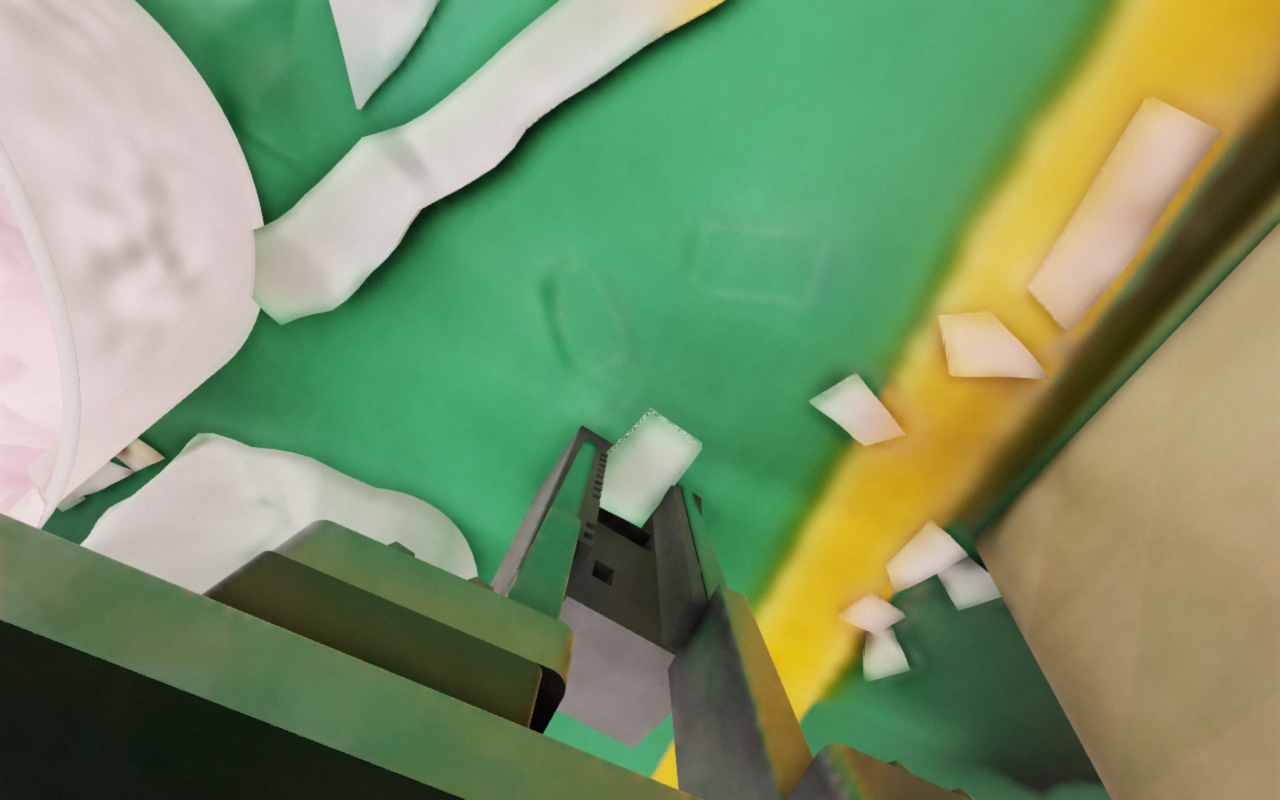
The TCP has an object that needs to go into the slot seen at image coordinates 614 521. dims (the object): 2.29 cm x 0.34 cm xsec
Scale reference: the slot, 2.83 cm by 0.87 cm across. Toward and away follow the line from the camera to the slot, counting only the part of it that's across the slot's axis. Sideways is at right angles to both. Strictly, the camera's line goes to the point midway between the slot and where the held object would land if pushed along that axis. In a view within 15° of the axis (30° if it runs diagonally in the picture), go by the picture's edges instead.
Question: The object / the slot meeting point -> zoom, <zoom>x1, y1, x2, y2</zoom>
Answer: <zoom>500, 370, 780, 650</zoom>
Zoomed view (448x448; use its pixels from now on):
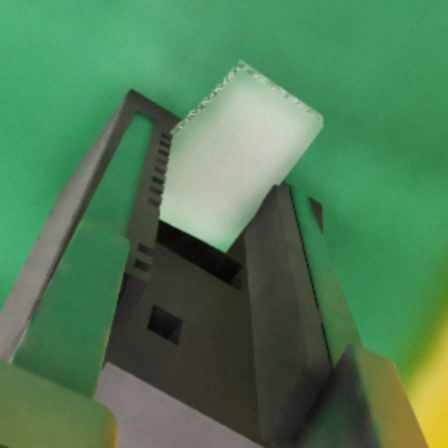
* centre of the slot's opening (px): (183, 242)
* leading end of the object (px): (173, 220)
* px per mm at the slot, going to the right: 5.0
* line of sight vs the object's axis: 54°
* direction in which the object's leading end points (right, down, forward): [-0.57, 0.71, 0.42]
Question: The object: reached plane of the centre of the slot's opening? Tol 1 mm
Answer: no
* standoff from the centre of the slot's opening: 9 mm
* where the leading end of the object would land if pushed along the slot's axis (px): (147, 254)
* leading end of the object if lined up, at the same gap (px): (208, 210)
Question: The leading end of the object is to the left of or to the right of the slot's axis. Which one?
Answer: left
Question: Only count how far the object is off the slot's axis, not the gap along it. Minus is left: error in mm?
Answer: -4 mm
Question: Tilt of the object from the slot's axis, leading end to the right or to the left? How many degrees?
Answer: left, 3°
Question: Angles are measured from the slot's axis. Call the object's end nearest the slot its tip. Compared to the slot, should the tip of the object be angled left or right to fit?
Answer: Right.
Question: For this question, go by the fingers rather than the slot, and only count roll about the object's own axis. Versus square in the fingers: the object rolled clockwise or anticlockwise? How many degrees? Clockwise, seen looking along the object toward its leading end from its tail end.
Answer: anticlockwise, 7°
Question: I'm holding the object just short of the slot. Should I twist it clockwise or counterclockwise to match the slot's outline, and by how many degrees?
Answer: Clockwise, 7 degrees.
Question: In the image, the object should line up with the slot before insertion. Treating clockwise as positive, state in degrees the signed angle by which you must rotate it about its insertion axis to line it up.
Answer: +7°
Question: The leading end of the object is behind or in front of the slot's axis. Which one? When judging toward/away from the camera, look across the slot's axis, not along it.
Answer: in front
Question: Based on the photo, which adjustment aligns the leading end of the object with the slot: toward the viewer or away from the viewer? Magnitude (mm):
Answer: away, 10 mm
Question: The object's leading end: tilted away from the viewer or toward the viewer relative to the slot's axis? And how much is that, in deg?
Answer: away, 3°
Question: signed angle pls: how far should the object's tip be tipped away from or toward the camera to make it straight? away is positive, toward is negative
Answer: -3°
